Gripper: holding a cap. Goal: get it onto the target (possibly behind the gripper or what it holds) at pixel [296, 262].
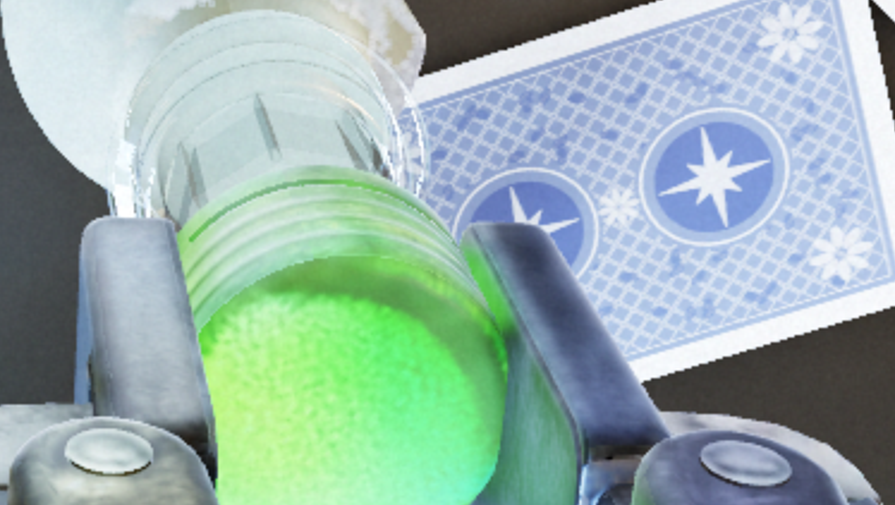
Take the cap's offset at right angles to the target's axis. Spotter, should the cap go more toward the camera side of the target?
Yes
